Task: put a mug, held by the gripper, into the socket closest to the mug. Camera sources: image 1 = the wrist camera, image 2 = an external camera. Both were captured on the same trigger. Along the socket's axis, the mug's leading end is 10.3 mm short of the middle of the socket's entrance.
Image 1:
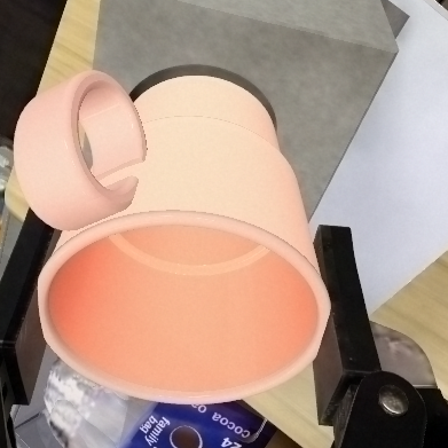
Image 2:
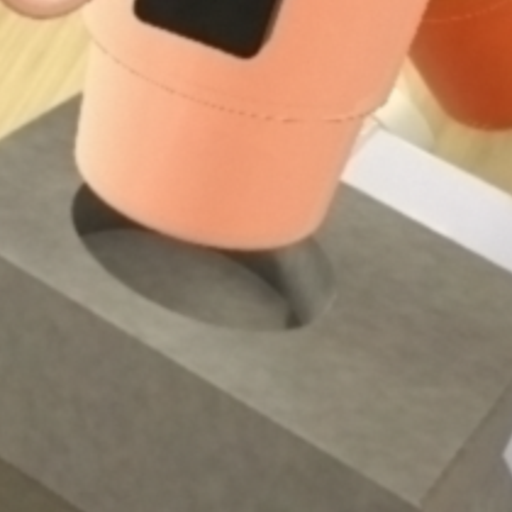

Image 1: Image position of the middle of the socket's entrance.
(198, 130)
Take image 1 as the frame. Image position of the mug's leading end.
(198, 139)
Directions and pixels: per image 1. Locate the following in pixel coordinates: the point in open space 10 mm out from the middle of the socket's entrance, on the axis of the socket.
(196, 150)
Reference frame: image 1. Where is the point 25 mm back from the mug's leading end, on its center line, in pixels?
(193, 193)
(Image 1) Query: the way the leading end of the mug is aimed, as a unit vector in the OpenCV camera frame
[0.03, -0.57, 0.82]
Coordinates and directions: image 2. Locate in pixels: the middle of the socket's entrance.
(204, 243)
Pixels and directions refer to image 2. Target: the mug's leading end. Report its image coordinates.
(197, 185)
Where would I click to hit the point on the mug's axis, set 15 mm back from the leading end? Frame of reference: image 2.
(217, 113)
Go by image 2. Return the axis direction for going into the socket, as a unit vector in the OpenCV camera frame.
[-0.27, 0.86, 0.44]
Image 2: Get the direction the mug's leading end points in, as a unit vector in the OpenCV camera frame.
[-0.20, 0.89, 0.40]
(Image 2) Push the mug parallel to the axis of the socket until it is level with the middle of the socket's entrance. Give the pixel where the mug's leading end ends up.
(180, 231)
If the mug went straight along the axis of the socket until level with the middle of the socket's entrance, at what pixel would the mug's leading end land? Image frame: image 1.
(201, 118)
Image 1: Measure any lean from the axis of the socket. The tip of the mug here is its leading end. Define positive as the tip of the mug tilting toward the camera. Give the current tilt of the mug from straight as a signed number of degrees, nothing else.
-5
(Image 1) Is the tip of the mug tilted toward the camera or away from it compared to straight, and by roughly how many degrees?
Away from the camera, 5°
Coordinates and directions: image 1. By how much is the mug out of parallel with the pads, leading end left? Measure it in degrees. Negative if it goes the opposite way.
0
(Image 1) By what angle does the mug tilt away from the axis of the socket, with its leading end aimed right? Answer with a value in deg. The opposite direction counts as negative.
-1
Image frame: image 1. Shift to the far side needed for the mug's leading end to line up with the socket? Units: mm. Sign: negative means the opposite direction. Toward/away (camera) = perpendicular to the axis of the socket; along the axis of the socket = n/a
5.1
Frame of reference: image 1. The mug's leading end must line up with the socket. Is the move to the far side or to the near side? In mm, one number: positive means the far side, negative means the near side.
5.1
